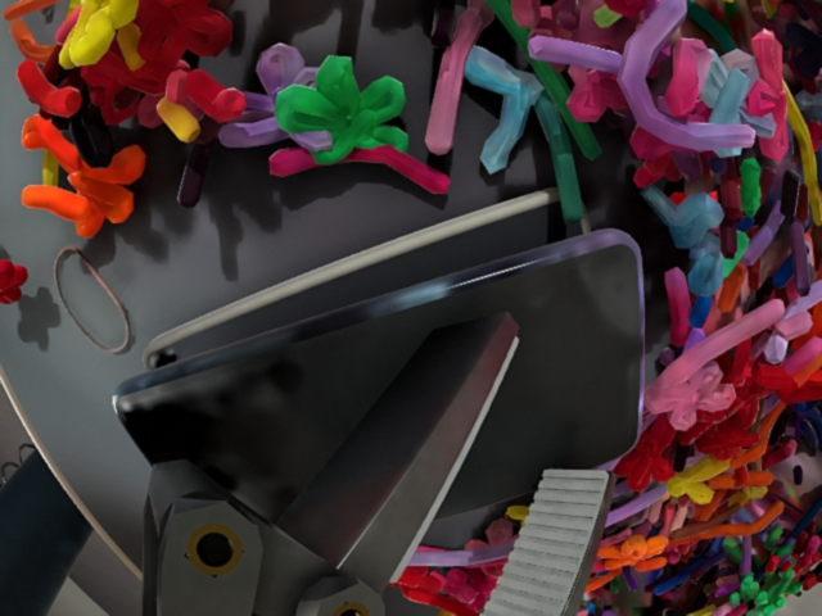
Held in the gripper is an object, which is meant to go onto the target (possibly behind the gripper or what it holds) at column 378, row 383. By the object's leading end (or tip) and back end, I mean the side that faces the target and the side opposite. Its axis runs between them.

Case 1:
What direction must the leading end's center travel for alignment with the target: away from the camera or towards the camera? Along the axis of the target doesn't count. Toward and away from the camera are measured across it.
towards
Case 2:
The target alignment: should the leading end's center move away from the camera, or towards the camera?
towards
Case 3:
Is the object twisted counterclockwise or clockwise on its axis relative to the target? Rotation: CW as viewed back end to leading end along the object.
clockwise
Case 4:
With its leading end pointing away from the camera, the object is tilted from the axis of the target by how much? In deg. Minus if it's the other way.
-0.2
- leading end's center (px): (382, 428)
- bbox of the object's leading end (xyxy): [112, 221, 631, 538]
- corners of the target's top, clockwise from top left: (132, 352), (582, 182), (614, 393), (242, 507)
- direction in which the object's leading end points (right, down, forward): [-0.07, -0.36, 0.93]
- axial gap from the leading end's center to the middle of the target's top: 16 mm
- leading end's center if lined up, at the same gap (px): (377, 412)
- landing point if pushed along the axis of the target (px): (382, 398)
